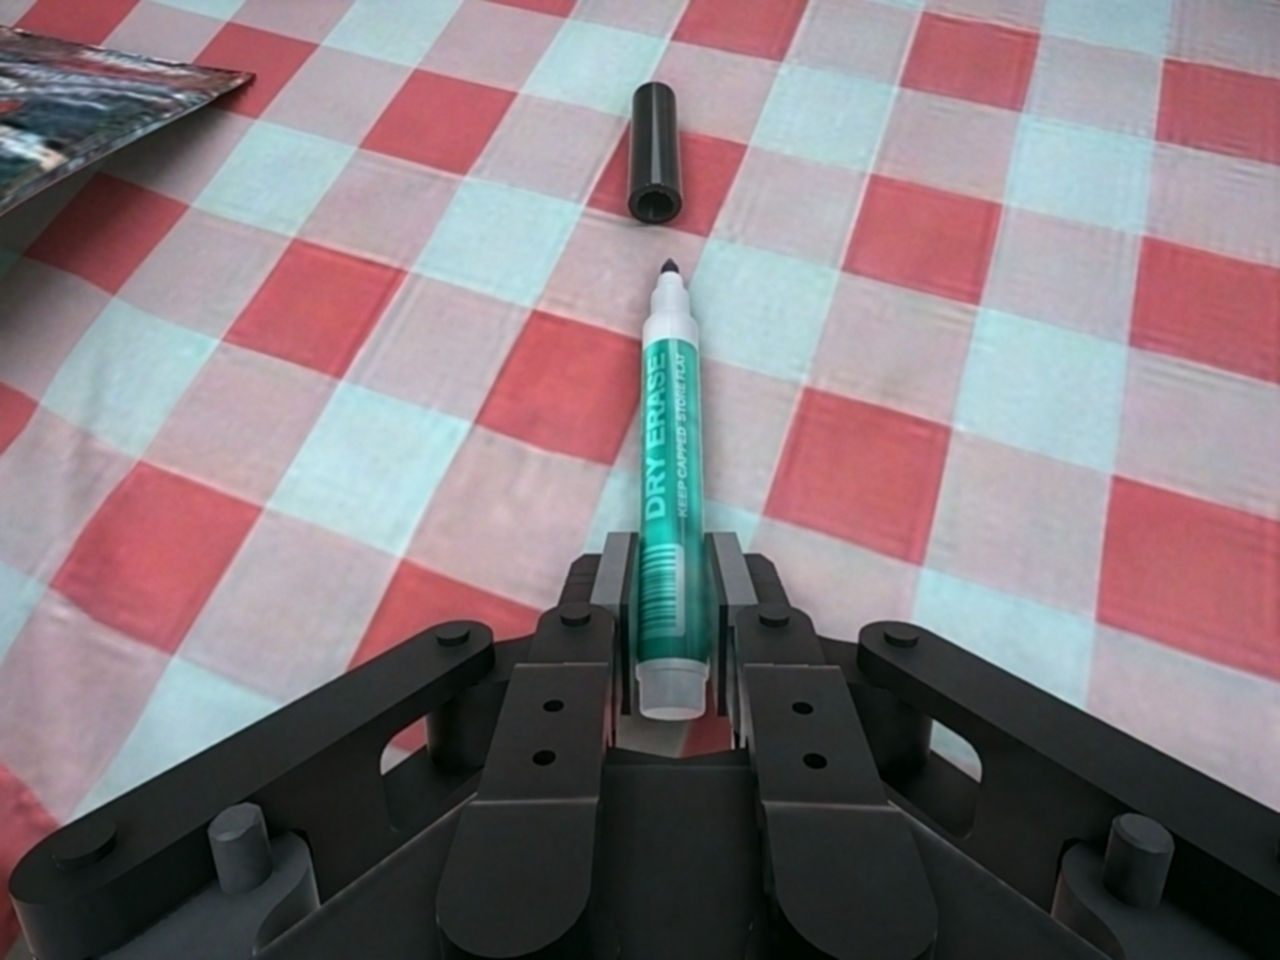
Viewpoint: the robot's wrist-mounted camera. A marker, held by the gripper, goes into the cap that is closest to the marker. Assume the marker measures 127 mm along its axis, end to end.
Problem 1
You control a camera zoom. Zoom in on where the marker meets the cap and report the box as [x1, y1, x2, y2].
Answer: [540, 110, 780, 350]
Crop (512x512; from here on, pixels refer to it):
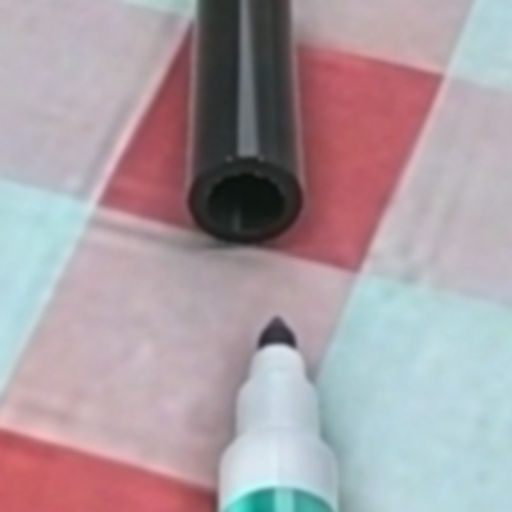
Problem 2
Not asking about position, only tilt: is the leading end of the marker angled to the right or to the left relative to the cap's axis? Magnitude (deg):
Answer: Right, 1°
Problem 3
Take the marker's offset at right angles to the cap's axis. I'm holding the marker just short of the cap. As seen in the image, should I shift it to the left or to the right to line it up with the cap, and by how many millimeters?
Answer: To the left, 4.1 mm
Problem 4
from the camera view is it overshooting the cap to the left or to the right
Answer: to the right
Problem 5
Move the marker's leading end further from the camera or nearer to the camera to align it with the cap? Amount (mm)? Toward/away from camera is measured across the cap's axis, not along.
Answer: Nearer, 2.2 mm
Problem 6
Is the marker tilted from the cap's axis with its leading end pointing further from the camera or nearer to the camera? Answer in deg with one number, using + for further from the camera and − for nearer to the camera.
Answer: +7
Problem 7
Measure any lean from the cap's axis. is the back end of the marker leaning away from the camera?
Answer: no
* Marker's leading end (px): [276, 319]
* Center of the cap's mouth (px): [245, 204]
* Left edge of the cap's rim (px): [205, 205]
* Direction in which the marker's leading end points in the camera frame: [0.02, -0.86, 0.50]
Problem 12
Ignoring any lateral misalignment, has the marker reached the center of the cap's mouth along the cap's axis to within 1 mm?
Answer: No
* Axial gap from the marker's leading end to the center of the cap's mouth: 18.4 mm
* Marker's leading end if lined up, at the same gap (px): [246, 309]
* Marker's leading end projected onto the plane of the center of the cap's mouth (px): [275, 215]
